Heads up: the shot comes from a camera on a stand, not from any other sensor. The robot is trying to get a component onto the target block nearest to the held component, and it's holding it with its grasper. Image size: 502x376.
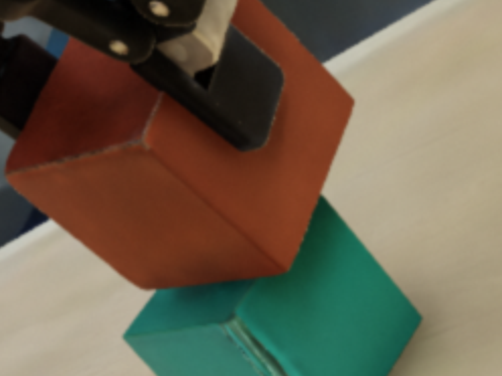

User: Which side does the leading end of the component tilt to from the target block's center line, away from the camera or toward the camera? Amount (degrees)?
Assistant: 12° away
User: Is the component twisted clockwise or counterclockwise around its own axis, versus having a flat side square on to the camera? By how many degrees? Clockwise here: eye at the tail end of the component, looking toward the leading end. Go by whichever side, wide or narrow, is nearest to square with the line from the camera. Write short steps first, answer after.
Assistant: Across its leading end, its midline runs from [212, 285] to [281, 118]
Square to the camera, that would run from [178, 274] to [318, 122]
So it's rolled about 35° counterclockwise
Answer: 35° counterclockwise
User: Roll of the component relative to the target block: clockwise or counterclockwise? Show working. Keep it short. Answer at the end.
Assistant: Across its leading end, its midline runs from [212, 285] to [281, 118]
Matched to the target block, that would run from [208, 285] to [286, 117]
So it's rolled about 4° counterclockwise
Answer: Counterclockwise
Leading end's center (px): [248, 199]
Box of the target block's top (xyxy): [118, 187, 323, 338]
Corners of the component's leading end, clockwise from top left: [212, 134], [358, 100], [291, 275], [142, 293]
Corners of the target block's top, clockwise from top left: [211, 215], [323, 187], [227, 322], [118, 338]
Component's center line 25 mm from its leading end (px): [180, 137]
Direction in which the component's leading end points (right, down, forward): [0.65, 0.56, 0.52]
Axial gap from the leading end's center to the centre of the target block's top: 8.1 mm
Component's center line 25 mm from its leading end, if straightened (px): [183, 123]
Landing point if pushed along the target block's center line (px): [268, 222]
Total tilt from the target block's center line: 14°
